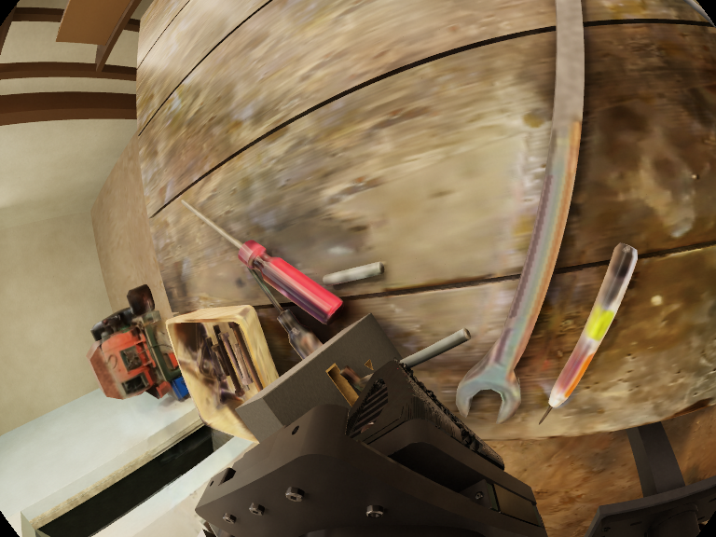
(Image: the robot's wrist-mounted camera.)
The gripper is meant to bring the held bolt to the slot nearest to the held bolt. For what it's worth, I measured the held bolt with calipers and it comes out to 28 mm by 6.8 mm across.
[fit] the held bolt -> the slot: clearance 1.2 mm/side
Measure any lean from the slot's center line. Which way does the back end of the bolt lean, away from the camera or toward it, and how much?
Toward the camera, 7 degrees.
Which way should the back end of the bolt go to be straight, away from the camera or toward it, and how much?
Away from the camera, 7 degrees.
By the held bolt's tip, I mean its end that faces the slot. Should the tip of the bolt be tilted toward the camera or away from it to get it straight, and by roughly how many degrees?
Toward the camera, 7°
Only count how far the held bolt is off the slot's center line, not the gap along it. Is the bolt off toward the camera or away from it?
away
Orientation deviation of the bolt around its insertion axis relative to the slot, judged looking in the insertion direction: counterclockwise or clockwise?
counterclockwise
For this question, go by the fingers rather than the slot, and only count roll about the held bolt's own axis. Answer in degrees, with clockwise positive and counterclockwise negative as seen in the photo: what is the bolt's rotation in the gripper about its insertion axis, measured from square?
+4°
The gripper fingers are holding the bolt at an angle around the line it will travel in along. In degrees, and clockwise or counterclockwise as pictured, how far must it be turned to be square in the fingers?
4 degrees, counterclockwise
